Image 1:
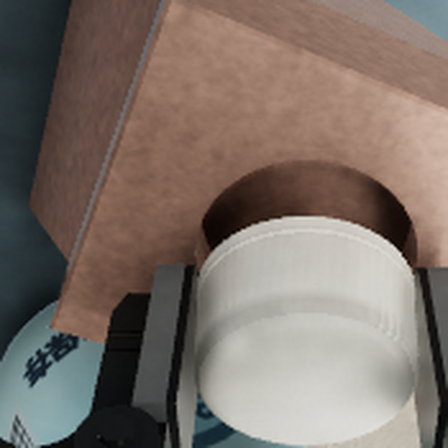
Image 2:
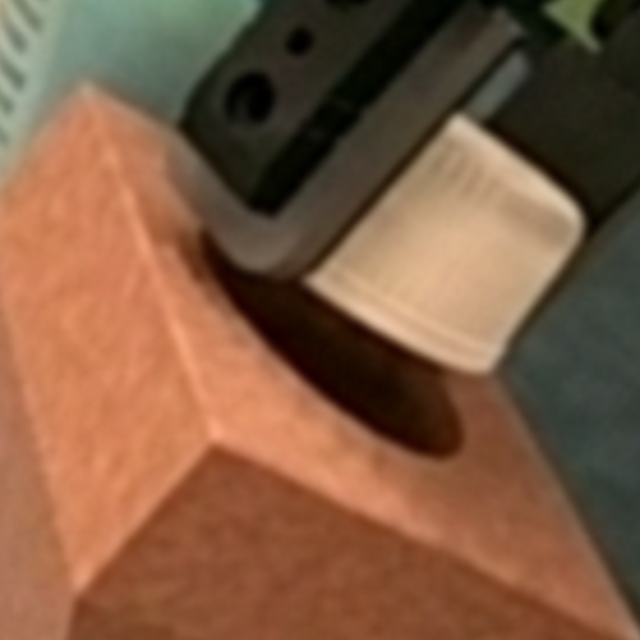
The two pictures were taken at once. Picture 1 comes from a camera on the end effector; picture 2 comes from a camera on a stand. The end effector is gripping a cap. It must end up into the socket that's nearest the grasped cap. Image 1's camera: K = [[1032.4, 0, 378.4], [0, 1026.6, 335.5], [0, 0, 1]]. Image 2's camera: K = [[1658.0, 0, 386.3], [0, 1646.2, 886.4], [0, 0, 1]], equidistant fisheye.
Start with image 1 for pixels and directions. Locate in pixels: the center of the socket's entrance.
(307, 256)

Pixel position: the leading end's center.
(306, 295)

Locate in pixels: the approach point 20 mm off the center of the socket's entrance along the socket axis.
(308, 324)

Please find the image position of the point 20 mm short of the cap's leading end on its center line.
(307, 380)

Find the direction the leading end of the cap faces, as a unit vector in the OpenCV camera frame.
[-0.05, -0.76, 0.65]

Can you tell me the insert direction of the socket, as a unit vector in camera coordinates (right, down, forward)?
[-0.06, -0.64, 0.77]

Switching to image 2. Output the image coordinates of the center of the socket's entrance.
(335, 333)

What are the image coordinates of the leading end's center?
(350, 273)

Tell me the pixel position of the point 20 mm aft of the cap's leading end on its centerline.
(447, 137)

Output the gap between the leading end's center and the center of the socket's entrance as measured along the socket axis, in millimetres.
6 mm

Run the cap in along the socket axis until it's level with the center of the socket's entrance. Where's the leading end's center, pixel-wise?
(317, 308)

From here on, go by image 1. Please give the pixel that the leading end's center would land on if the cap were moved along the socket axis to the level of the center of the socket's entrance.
(306, 276)

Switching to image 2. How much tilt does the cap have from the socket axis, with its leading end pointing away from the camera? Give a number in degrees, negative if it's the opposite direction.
-5

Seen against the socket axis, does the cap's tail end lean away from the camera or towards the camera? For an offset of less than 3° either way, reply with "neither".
away

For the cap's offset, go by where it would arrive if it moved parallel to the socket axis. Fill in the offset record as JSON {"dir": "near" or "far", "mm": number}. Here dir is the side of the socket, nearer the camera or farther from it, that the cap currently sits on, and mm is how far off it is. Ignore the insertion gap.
{"dir": "far", "mm": 2}

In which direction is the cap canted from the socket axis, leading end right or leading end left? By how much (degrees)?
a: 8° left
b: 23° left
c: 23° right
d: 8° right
d

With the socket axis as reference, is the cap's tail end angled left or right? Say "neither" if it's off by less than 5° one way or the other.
left

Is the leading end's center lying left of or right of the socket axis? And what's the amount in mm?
left, 4 mm

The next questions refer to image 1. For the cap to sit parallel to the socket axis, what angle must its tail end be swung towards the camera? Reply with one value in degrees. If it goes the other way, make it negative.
10

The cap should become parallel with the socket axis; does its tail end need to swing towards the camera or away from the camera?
towards
